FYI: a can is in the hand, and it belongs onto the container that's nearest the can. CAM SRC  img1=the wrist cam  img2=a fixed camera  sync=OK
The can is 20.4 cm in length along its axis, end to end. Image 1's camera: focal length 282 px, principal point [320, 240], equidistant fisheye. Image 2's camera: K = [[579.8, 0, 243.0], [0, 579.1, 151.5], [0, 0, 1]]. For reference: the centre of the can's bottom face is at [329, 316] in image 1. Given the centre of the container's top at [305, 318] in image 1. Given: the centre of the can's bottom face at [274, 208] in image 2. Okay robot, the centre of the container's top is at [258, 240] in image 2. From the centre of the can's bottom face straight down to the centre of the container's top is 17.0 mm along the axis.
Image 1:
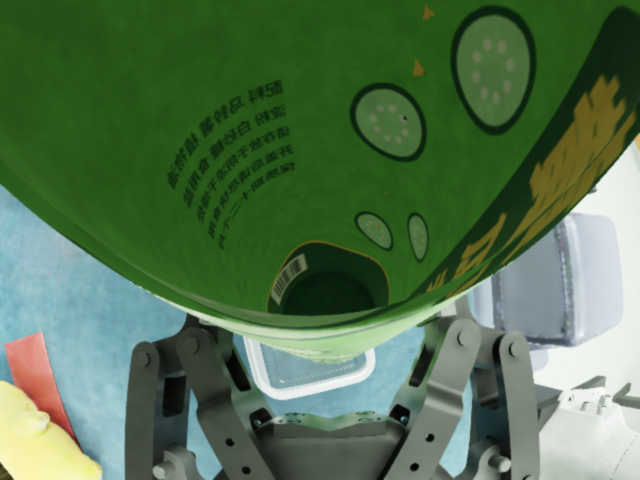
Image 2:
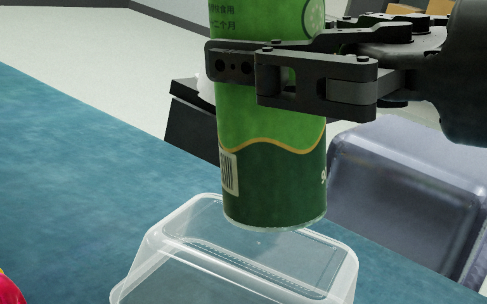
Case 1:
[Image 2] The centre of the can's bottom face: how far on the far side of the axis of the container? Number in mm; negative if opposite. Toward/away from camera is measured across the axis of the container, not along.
15.1

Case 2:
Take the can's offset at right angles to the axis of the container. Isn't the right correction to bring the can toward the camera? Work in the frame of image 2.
Yes

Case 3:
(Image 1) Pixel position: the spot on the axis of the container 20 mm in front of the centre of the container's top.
[307, 320]

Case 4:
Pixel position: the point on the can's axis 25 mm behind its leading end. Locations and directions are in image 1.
[329, 309]

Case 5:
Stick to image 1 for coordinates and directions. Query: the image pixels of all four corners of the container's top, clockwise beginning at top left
[235, 256], [342, 234], [375, 374], [268, 400]

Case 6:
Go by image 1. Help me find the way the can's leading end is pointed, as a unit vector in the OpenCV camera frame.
[0.05, 0.44, 0.90]

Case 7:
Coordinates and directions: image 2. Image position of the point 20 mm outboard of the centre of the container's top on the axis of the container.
[266, 212]

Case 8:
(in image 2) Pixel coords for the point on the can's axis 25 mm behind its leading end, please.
[273, 171]

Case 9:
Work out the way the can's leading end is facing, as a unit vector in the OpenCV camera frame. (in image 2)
[0.06, 0.94, 0.35]

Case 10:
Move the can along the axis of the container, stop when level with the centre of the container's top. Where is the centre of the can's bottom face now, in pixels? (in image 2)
[268, 231]

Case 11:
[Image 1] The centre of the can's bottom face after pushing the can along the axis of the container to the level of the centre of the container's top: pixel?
[326, 315]
